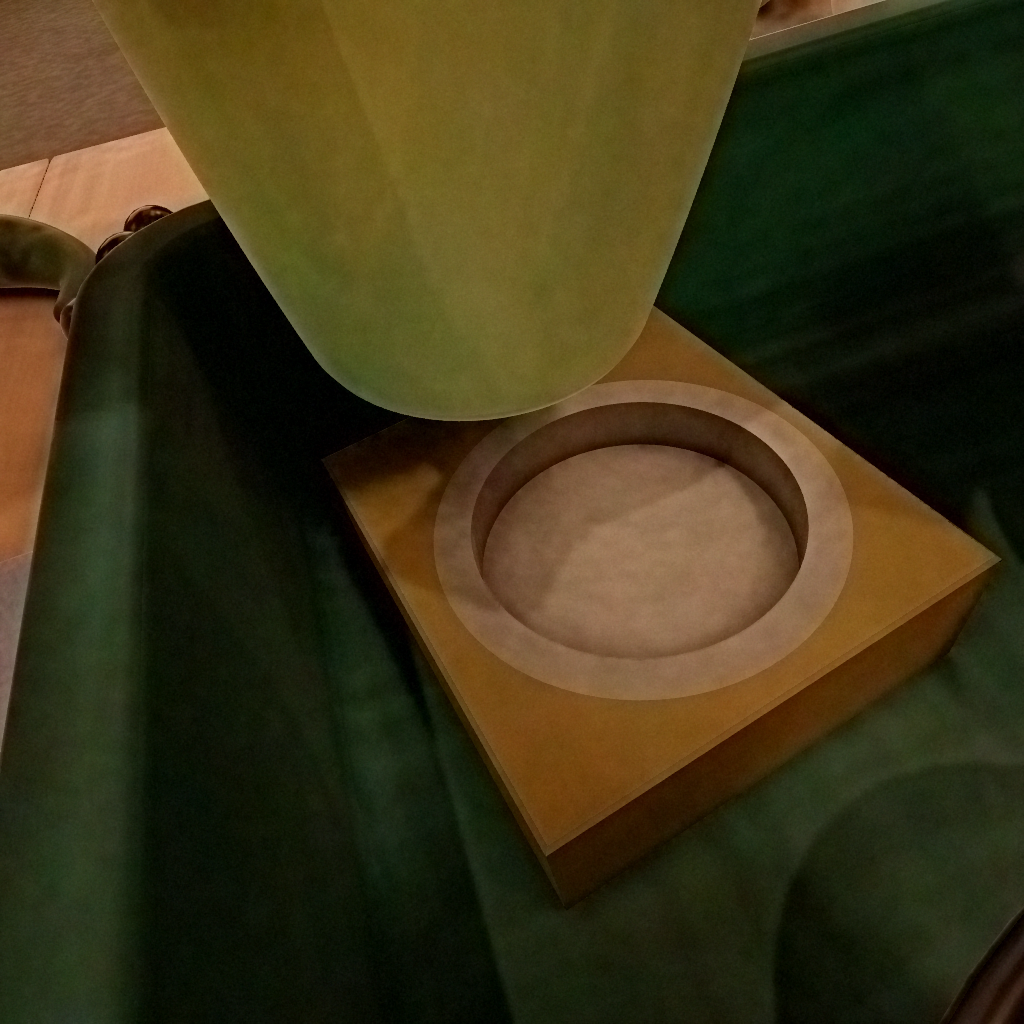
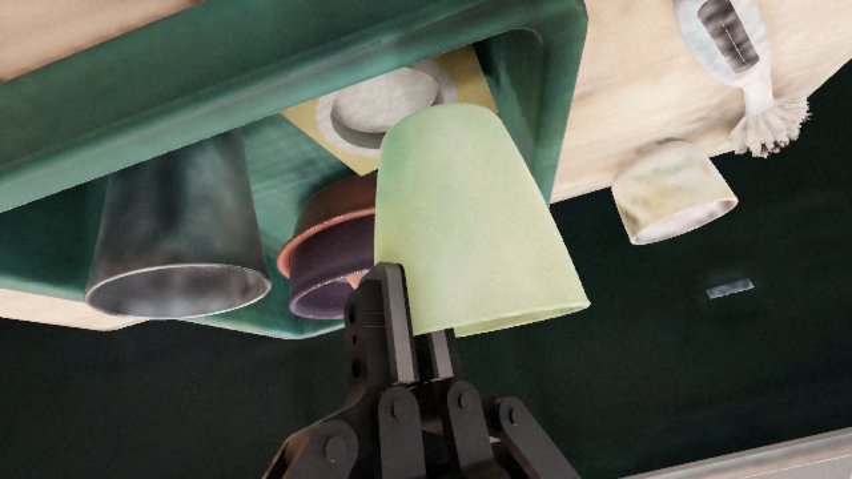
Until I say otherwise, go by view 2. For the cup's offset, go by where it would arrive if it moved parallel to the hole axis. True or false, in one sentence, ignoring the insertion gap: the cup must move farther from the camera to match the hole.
True, it must move farther from the camera.
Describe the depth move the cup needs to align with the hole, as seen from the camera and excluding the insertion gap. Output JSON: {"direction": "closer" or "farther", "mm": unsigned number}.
{"direction": "farther", "mm": 17.4}
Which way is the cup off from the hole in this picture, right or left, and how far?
Right, 20.1 mm
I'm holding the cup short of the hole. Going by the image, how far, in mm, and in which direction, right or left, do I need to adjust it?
20.1 mm, left
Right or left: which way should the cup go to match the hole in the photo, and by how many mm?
Left, 20.1 mm
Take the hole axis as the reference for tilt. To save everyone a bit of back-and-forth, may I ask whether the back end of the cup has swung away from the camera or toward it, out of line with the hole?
Away
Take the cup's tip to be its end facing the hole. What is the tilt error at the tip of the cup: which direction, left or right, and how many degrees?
Right, 4.3°
